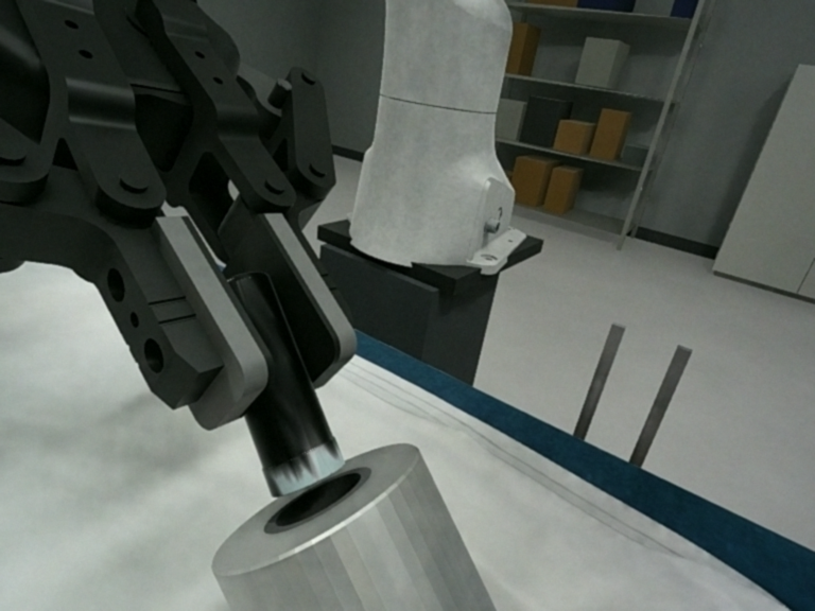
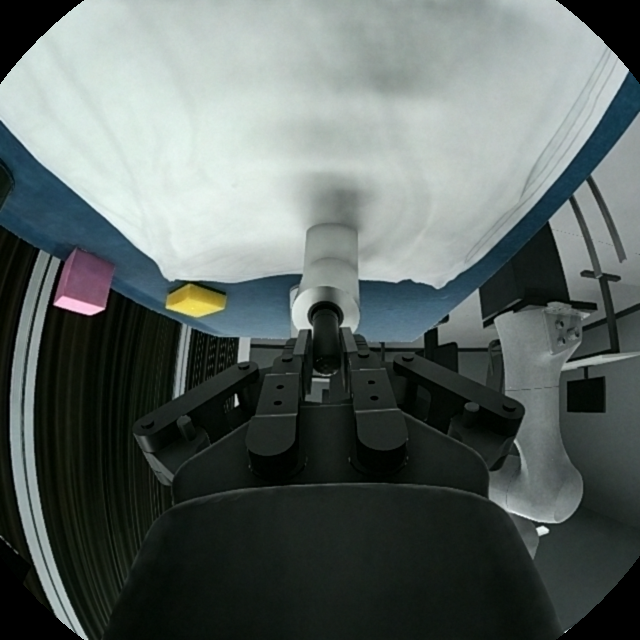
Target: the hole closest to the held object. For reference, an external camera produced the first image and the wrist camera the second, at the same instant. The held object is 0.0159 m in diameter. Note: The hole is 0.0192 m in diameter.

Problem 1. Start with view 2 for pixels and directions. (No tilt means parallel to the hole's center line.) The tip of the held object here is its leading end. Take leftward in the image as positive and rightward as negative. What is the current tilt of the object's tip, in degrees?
6°
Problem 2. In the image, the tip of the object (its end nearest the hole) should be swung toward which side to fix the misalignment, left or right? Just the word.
right
